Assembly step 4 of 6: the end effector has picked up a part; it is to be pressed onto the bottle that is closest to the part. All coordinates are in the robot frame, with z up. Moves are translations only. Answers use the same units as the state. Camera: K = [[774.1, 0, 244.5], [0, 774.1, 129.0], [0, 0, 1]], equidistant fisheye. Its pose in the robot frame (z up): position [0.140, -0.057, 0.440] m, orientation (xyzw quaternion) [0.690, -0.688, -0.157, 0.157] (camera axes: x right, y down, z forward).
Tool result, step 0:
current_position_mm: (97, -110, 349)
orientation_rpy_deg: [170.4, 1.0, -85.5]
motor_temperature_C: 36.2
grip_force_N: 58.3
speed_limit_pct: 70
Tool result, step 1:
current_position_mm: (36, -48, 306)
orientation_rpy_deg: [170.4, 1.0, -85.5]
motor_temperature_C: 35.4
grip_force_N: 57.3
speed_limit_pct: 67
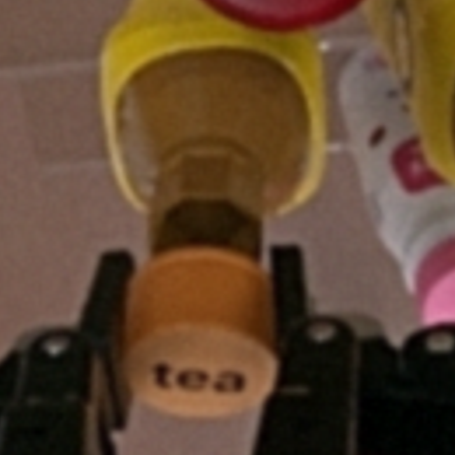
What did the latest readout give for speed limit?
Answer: 67%
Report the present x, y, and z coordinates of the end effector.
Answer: (36, -48, 306)
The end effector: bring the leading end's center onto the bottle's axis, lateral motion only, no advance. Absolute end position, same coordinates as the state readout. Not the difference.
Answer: (45, -48, 306)
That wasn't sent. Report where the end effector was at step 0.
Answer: (97, -110, 349)
